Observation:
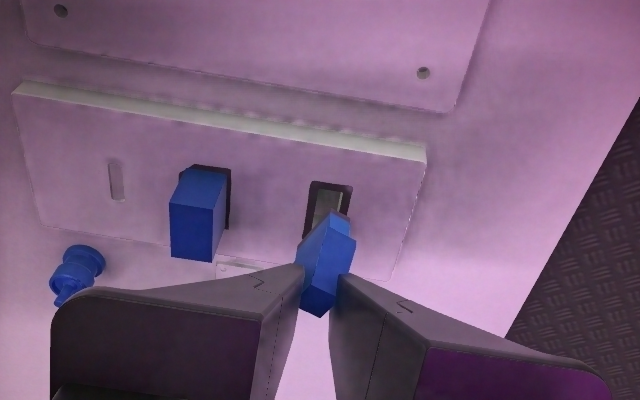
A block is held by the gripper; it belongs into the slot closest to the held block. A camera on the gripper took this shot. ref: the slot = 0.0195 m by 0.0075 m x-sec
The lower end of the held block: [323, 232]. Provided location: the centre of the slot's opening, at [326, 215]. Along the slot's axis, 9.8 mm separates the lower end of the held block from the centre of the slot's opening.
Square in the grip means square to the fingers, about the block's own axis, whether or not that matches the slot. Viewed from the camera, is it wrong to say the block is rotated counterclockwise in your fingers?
Yes
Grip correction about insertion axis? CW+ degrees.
-23.4°
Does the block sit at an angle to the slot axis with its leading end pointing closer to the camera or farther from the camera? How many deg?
0.9° closer
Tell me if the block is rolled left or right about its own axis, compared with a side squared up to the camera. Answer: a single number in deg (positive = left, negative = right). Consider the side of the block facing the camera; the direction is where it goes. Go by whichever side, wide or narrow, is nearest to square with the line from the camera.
-28.0
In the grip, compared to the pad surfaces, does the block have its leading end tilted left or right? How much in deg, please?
0.6° right
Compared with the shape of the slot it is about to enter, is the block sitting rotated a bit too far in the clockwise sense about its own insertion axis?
Yes
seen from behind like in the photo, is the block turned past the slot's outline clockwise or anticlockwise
clockwise
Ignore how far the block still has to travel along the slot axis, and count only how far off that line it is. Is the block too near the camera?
Yes
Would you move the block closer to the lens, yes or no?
No
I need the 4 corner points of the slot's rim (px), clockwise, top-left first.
[318, 188], [343, 192], [333, 240], [309, 236]
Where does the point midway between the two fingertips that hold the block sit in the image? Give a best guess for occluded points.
[321, 281]
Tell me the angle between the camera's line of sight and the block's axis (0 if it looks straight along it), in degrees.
43.1
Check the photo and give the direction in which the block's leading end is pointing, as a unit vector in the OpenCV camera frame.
[0.08, -0.64, 0.77]
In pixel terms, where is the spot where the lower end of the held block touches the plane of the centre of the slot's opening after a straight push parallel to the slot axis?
[325, 210]
